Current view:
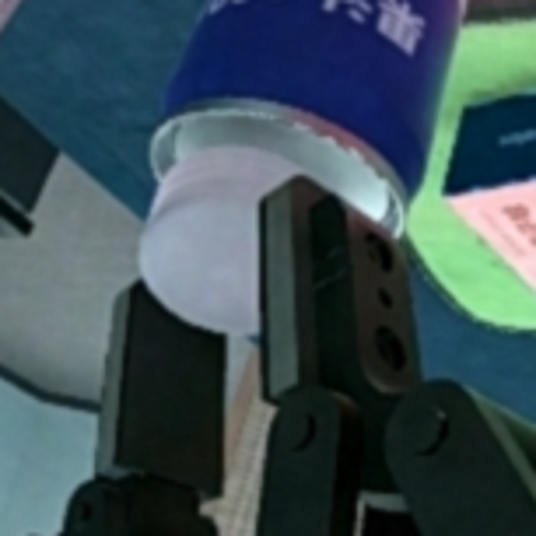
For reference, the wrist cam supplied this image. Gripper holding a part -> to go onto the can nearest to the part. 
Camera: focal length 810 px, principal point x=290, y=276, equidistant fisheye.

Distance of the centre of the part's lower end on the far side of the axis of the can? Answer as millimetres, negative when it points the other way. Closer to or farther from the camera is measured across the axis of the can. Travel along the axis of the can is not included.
-3.5
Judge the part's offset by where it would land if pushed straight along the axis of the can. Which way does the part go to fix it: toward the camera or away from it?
Away from the camera, 3.5 mm.
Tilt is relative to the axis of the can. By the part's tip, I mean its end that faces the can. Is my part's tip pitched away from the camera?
Yes.
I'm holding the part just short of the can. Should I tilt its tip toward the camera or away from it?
Toward the camera.
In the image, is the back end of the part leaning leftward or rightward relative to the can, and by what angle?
Rightward, 5°
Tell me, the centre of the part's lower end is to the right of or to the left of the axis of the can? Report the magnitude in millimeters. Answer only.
left, 4.1 mm
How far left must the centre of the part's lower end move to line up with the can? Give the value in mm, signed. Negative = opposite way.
-4.1
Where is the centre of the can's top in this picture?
x=278, y=183
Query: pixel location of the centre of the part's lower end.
x=242, y=217
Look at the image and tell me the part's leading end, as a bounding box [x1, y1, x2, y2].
[156, 144, 332, 281]
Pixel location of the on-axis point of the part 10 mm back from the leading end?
x=233, y=255
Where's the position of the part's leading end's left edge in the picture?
x=157, y=192
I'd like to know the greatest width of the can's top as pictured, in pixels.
226 px
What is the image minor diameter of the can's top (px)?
110 px
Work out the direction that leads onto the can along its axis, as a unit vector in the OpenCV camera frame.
[0.28, -0.88, 0.39]
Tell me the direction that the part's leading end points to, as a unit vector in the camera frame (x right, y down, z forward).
[0.11, -0.70, 0.70]
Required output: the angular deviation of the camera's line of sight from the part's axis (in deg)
42°
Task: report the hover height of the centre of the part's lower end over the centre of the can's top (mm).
11.2 mm
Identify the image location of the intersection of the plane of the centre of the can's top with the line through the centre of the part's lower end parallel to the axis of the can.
x=261, y=167
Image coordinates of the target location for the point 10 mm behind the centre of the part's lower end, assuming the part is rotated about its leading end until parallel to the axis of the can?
x=225, y=265
